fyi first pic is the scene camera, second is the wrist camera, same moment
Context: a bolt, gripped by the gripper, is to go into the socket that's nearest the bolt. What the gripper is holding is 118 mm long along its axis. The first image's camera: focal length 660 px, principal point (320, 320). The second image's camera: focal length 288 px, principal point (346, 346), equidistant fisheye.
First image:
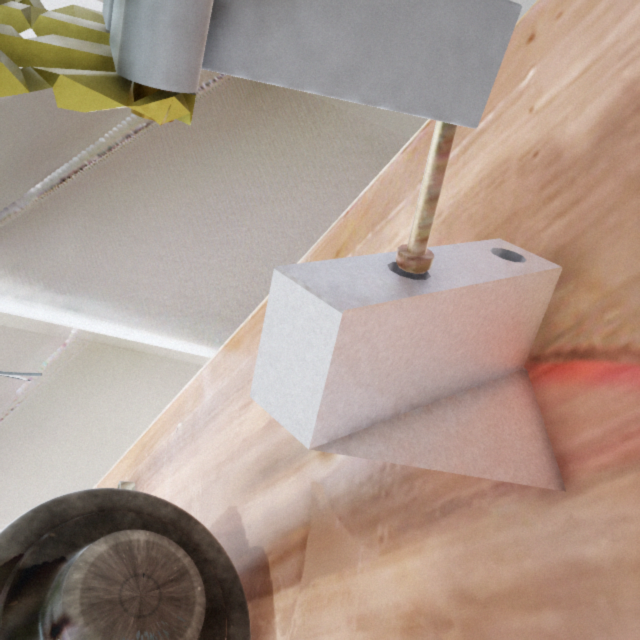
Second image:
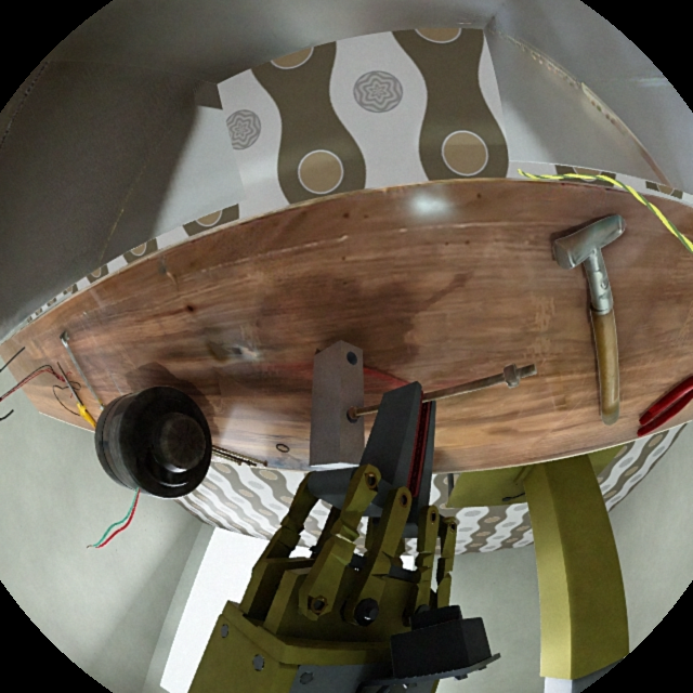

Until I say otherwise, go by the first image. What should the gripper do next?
Swing the bolt's tail end 2 degrees right and 4 degrees farther from the camera, pivoting on its leading end. Shift the bolt 1.8 mm closer to the camera. Then guide it straight in.
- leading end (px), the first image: (412, 267)
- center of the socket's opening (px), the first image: (409, 270)
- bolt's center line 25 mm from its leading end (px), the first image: (437, 163)
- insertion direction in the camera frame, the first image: [-0.20, 0.88, 0.43]
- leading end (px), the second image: (352, 412)
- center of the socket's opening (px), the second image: (352, 415)
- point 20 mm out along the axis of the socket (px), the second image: (374, 409)
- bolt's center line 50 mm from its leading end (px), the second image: (413, 400)
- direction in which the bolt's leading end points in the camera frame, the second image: [-0.66, 0.29, 0.70]
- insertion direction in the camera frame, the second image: [-0.65, 0.36, 0.66]
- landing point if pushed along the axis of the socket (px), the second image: (351, 413)
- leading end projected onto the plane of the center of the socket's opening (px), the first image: (411, 268)
